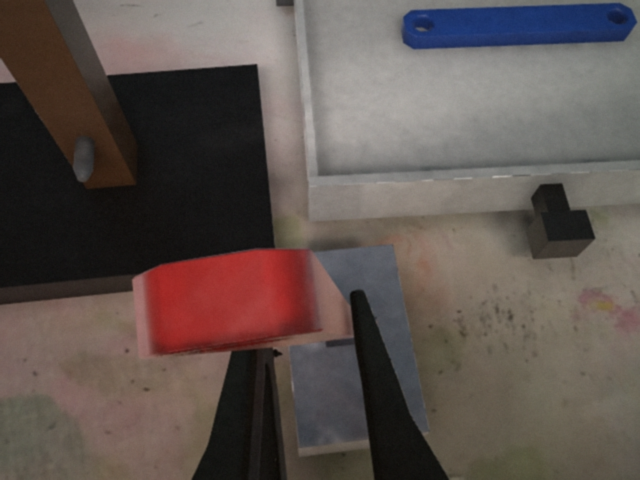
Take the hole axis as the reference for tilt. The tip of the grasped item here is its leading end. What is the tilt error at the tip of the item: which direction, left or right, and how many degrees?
Right, 3°

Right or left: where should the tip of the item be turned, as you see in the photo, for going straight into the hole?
left

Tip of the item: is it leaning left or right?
Right.

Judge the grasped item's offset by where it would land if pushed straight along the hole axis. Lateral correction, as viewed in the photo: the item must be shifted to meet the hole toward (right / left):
Right

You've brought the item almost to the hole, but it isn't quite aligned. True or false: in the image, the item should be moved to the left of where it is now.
False

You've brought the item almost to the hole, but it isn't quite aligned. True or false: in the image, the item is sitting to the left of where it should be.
True

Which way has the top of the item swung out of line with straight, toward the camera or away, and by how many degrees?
Toward the camera, 17°

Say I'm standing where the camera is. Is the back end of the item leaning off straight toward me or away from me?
Toward
